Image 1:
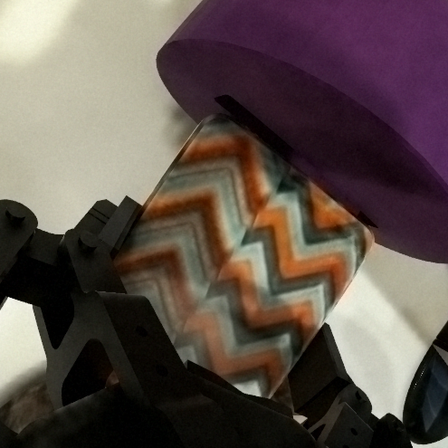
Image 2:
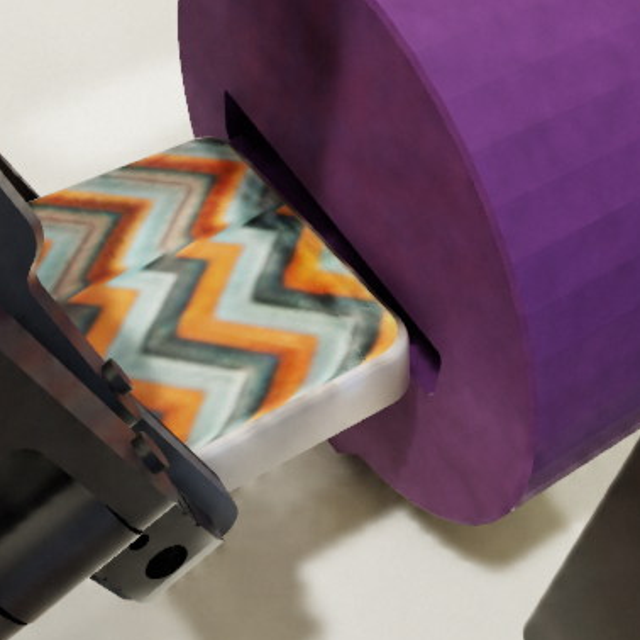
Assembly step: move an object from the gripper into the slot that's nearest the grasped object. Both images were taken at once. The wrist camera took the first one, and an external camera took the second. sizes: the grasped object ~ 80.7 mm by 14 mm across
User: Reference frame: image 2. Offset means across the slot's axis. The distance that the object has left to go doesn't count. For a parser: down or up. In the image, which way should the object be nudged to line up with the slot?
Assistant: up
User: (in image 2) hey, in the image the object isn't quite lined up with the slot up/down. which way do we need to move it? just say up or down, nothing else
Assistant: up
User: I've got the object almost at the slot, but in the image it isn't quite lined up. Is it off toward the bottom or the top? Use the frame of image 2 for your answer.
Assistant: bottom
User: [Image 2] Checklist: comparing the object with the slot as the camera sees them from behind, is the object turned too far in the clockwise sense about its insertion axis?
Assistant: No
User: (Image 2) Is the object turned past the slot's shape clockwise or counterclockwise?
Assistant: counterclockwise
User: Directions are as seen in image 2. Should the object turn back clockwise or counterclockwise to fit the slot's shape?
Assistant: clockwise
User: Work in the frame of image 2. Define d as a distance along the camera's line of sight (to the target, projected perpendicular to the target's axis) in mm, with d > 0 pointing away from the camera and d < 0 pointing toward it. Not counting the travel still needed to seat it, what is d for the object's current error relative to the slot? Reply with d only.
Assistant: 0.9
